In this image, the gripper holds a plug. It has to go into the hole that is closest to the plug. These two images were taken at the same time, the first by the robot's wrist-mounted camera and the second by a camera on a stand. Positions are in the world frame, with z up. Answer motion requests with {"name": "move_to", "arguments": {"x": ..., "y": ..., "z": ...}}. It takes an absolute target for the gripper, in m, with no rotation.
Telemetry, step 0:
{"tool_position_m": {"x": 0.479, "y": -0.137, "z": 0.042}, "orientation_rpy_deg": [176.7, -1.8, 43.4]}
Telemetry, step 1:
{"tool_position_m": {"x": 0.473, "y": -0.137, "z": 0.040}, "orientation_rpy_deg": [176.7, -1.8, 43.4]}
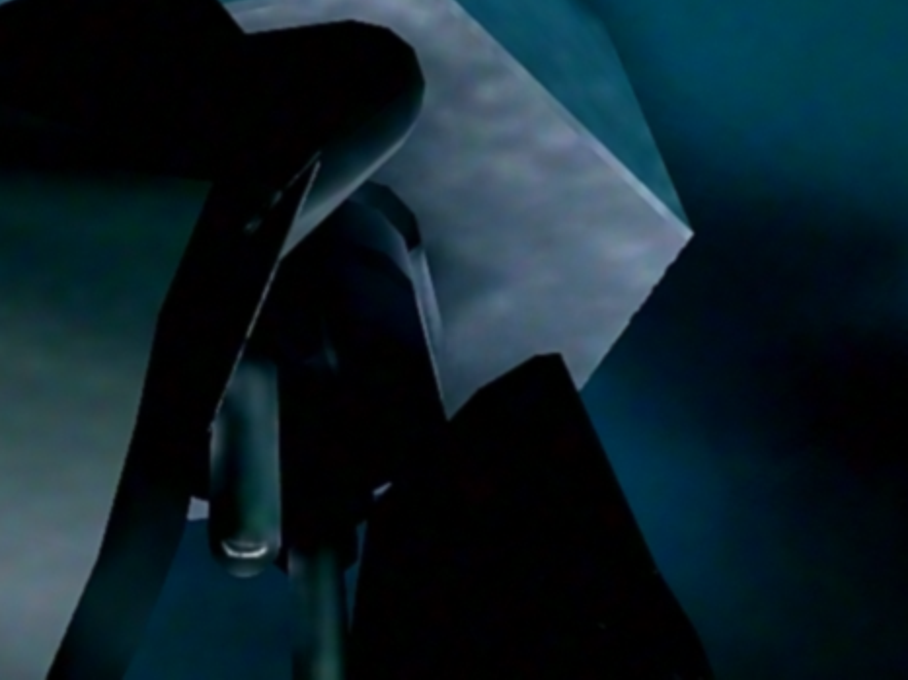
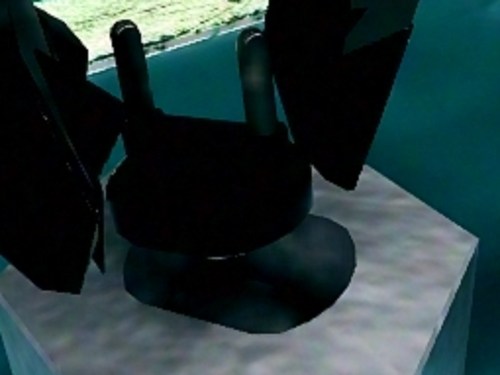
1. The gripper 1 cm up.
{"name": "move_to", "arguments": {"x": 0.473, "y": -0.137, "z": 0.050}}
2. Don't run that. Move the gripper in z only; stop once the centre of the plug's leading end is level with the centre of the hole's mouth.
{"name": "move_to", "arguments": {"x": 0.473, "y": -0.137, "z": 0.034}}
